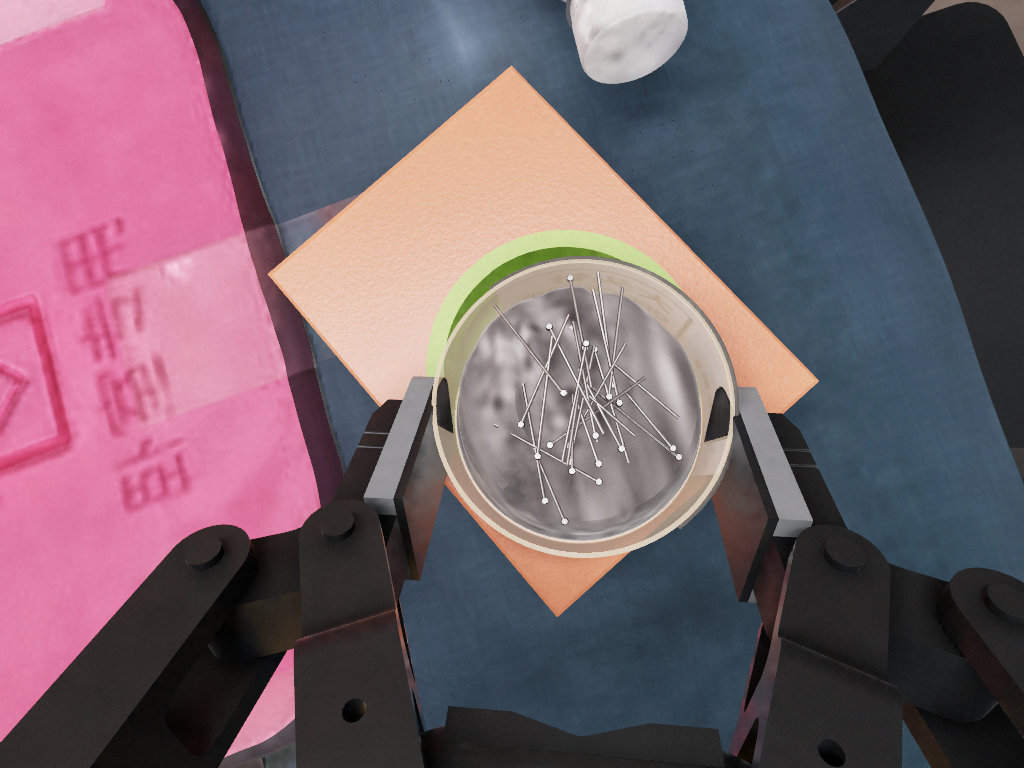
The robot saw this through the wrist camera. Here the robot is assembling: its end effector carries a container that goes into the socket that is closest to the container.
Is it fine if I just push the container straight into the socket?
Not yet. Tilt the container's upper end 3.4 deg toward the bottom of the picture, pivoting on its bottom. Shift the container 2.4 mm to the left and 13.7 mm toward the top of the picture. Then guide it straight in.
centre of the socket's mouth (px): (564, 364)
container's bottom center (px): (576, 416)
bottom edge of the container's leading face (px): (578, 544)
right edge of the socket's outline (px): (687, 363)
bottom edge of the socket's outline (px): (565, 487)
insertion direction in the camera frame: [0.05, 0.11, 0.99]
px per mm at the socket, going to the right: 4.0
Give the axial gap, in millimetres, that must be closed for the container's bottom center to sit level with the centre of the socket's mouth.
Unclear when looking along the axis: probably 0 to 14 mm. A look from the side would help.
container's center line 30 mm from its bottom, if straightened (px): (586, 406)
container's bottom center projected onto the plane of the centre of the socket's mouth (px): (574, 418)
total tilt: 3.8 deg
